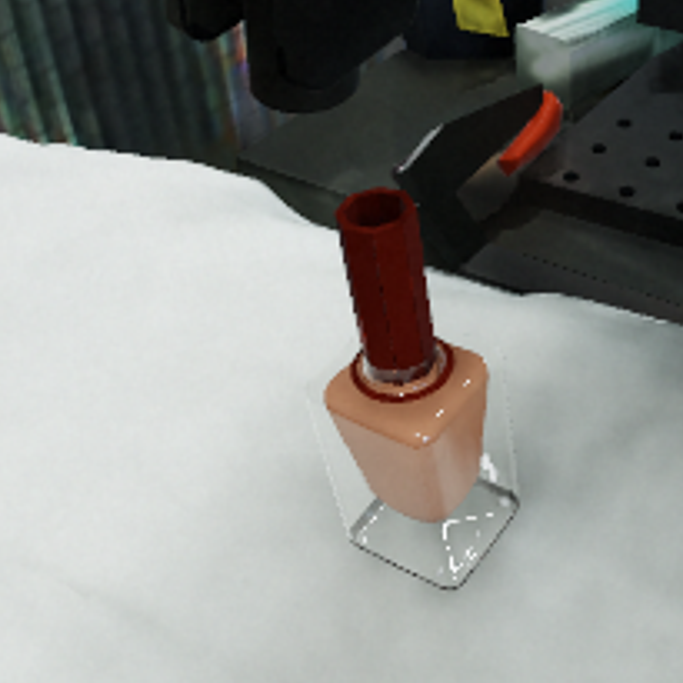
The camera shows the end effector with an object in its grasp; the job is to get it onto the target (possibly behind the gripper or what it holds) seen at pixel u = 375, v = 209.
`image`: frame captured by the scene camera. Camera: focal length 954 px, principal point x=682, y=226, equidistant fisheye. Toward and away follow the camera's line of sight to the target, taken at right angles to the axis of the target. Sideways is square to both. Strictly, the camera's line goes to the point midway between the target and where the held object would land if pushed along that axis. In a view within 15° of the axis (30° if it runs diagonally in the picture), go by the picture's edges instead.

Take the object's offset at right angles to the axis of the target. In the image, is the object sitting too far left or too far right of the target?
Left
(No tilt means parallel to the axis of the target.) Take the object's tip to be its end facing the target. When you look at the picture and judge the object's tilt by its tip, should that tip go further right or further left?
The tip should go further right.
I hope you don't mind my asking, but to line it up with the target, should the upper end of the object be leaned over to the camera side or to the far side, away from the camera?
Far side
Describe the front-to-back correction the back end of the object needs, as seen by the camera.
Leaning away from the camera
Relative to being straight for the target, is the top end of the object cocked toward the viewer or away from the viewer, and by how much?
Toward the viewer, 10°
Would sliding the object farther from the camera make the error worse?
Yes
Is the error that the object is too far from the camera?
Yes
